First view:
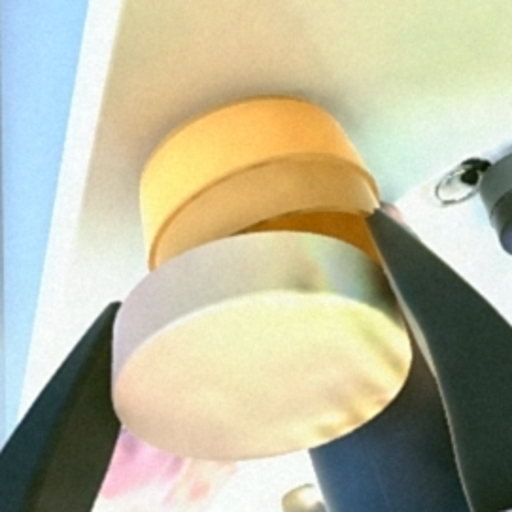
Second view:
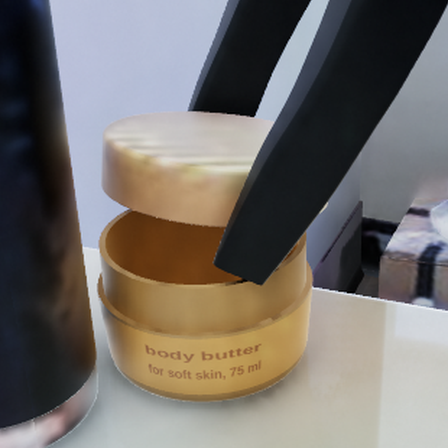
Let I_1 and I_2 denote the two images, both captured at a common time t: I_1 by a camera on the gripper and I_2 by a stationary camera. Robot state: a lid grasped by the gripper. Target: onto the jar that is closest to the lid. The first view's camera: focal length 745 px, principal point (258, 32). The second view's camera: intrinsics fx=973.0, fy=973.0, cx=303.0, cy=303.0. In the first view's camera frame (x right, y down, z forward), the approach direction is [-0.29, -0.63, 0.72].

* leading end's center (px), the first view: (255, 323)
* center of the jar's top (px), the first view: (284, 283)
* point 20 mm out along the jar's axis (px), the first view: (309, 351)
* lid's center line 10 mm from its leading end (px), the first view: (261, 359)
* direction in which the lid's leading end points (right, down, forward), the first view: [-0.14, -0.58, 0.81]
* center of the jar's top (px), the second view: (203, 235)
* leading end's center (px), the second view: (215, 190)
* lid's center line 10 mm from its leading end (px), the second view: (218, 160)
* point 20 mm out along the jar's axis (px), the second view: (199, 177)
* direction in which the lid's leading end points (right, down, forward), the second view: [-0.11, 0.92, 0.39]
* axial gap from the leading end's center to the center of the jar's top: 10.5 mm
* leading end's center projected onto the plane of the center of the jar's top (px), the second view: (217, 219)
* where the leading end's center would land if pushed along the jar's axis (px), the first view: (244, 288)

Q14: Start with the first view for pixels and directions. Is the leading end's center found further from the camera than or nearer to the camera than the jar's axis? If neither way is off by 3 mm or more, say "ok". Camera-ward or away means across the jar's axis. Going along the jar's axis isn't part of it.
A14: nearer

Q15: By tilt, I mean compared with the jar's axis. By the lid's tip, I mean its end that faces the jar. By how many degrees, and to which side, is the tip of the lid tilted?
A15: 8° to the right

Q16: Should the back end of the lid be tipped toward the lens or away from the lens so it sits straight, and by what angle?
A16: Away from the lens, 7°

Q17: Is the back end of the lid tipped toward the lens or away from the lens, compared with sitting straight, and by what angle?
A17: Toward the lens, 7°

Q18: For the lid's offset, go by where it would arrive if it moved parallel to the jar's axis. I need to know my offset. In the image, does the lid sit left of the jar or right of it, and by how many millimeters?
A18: Left of it, 10.6 mm

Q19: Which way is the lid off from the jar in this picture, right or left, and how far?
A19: Left, 10.6 mm

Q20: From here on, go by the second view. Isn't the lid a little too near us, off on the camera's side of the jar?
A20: No

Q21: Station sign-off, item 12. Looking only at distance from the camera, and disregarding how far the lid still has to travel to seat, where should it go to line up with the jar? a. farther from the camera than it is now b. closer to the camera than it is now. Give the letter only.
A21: b
